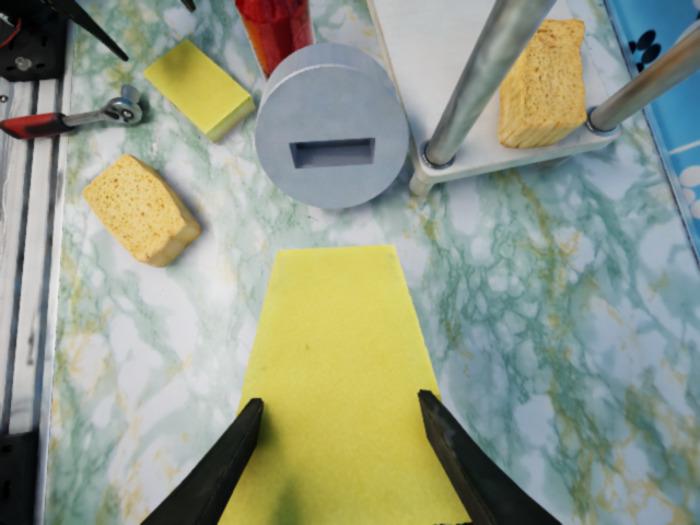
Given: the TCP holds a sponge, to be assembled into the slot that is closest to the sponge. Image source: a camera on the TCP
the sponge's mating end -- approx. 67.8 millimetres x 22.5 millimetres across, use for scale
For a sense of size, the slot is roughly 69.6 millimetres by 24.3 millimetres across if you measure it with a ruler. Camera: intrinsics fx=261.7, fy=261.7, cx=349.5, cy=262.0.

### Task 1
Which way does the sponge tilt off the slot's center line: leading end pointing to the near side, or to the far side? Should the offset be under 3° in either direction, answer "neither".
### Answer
far side

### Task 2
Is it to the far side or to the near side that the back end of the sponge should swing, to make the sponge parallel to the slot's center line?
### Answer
far side

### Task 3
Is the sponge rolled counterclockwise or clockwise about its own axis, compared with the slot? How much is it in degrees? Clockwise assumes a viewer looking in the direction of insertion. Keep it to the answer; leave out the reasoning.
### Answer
clockwise, 1°

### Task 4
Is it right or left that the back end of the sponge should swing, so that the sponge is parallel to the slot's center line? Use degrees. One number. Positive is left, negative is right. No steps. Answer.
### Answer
0

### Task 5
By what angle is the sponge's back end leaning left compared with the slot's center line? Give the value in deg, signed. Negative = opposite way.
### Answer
0

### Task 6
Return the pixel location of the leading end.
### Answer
[337, 260]

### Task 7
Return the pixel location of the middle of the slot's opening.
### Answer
[333, 153]

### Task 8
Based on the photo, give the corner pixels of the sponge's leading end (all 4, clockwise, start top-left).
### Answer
[277, 248], [394, 243], [391, 270], [284, 275]

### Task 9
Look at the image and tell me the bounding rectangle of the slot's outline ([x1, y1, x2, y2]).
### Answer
[288, 137, 375, 168]

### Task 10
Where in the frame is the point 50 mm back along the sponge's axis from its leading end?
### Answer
[339, 332]

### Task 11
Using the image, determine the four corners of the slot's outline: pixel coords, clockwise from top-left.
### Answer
[288, 142], [375, 137], [373, 164], [294, 168]

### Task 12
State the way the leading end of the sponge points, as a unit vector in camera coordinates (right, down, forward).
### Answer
[-0.06, -0.68, 0.73]

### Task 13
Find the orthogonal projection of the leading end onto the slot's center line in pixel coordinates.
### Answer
[338, 260]

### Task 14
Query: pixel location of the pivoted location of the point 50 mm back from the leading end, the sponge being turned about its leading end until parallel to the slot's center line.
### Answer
[341, 342]

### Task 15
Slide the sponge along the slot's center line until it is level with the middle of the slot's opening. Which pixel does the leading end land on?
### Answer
[332, 153]
